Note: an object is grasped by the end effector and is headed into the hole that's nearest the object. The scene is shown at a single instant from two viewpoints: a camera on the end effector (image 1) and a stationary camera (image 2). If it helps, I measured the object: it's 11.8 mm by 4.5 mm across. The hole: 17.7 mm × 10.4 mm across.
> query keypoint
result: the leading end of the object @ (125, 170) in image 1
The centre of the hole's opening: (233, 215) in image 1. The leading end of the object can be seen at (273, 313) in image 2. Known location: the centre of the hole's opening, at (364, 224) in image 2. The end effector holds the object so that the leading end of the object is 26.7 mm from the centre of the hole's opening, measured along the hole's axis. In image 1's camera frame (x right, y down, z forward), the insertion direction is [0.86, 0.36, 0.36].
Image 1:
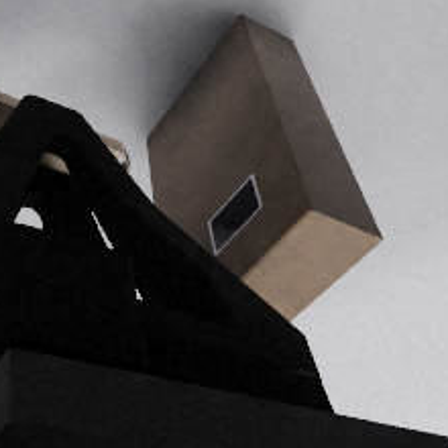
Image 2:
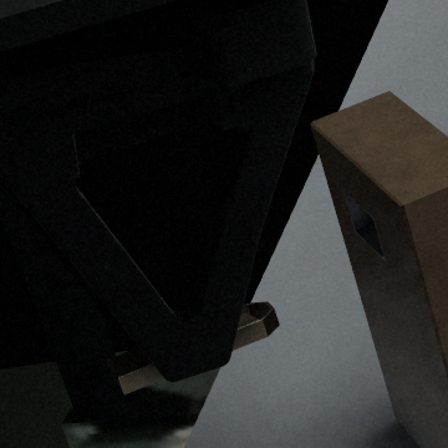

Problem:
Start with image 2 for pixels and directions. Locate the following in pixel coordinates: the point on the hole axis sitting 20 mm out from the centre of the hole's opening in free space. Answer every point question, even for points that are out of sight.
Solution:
(282, 258)

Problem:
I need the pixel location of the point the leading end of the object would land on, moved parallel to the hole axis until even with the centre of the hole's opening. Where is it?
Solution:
(383, 267)

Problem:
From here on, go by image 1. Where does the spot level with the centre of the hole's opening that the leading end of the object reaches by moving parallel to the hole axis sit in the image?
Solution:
(214, 205)

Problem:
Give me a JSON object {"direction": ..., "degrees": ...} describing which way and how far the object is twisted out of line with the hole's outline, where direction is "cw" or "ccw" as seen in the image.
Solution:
{"direction": "ccw", "degrees": 6}

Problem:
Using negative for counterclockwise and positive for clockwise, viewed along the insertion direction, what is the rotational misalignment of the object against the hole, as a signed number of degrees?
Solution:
-6°

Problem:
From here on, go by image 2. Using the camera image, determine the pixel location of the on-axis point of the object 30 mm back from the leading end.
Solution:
(147, 364)

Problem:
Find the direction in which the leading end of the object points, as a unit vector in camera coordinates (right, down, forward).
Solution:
[0.92, -0.36, 0.18]

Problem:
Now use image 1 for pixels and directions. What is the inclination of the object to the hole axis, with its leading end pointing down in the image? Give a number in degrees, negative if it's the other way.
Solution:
0

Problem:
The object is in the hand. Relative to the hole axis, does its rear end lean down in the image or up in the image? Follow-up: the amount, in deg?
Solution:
0°

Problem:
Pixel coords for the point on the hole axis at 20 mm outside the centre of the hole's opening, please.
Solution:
(164, 187)

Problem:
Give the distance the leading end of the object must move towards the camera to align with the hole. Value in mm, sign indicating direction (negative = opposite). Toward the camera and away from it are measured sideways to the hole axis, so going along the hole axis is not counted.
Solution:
10

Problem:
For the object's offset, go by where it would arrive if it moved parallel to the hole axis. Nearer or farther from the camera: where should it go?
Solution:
nearer

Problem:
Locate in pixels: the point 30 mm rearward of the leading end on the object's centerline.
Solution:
(12, 125)

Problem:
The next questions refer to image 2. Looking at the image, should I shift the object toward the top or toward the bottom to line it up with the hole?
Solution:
Shift it toward the top of the image.

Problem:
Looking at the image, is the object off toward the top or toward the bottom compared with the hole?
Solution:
It's off toward the bottom of the image.
